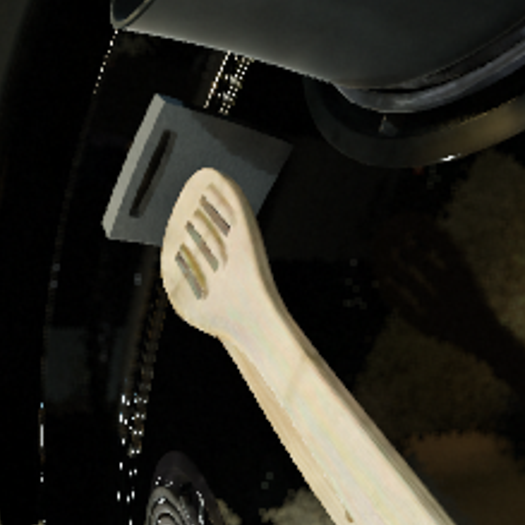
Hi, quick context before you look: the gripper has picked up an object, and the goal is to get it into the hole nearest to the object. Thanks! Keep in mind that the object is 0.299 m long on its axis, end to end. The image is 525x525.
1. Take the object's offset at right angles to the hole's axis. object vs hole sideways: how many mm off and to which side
3.1 mm, right
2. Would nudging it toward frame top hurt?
No
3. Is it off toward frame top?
No
